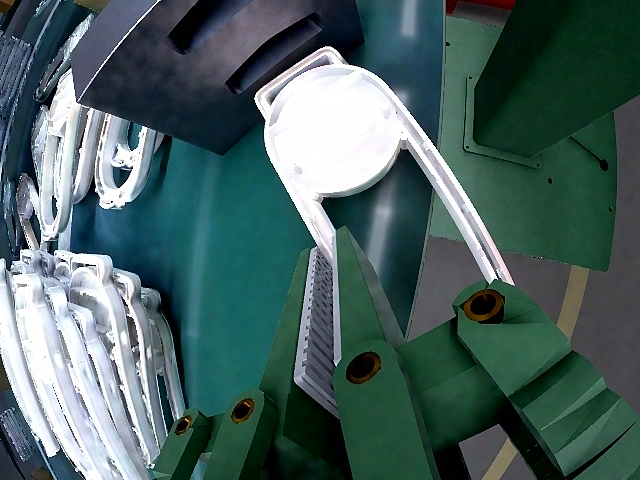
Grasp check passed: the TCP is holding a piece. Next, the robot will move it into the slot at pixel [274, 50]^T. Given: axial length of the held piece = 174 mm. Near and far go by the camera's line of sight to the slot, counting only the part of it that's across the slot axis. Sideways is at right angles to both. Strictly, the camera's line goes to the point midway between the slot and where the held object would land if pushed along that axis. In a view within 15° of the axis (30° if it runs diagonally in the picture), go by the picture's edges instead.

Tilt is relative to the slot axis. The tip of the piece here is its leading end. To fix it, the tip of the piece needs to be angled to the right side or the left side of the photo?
It needs to be angled to the left side.
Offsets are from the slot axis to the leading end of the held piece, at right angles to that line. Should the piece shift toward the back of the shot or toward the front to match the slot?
Toward the front
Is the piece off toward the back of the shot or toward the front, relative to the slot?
Toward the back
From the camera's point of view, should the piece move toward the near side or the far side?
Toward the near side.
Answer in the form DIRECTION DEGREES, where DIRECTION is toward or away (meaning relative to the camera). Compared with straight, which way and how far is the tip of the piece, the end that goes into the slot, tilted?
away 4
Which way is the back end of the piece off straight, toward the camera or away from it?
Toward the camera, by 4°.
